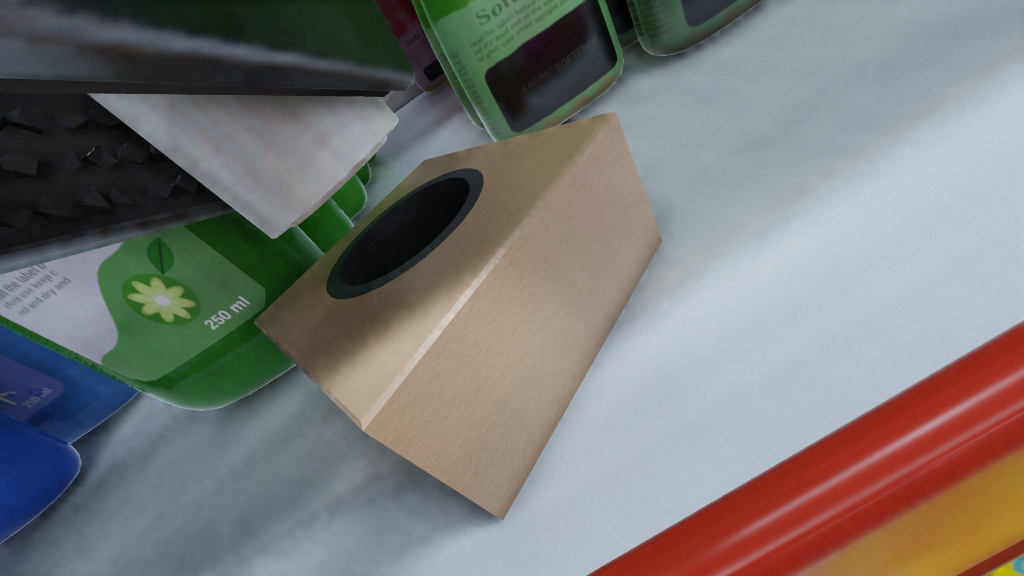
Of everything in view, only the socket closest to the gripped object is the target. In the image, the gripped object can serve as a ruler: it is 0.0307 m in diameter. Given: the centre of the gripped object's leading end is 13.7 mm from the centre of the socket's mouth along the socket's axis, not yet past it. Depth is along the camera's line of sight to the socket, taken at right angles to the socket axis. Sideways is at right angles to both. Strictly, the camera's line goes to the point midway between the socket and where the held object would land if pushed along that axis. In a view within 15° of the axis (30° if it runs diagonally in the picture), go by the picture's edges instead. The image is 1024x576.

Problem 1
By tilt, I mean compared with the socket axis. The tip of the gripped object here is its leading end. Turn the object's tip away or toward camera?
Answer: away
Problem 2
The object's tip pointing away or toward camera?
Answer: toward
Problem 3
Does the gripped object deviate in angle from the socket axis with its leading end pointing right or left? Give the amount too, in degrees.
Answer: Right, 5°
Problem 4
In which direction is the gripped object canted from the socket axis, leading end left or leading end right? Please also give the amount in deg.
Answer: Right, 5°
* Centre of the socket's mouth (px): [403, 227]
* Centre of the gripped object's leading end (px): [341, 181]
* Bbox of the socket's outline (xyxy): [339, 177, 469, 286]
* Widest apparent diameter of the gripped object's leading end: 172 px
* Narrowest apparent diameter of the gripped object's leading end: 11 px
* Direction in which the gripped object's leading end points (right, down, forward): [0.59, 0.63, 0.50]
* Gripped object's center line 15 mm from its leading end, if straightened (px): [271, 104]
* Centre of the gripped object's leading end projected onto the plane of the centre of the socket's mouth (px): [391, 237]
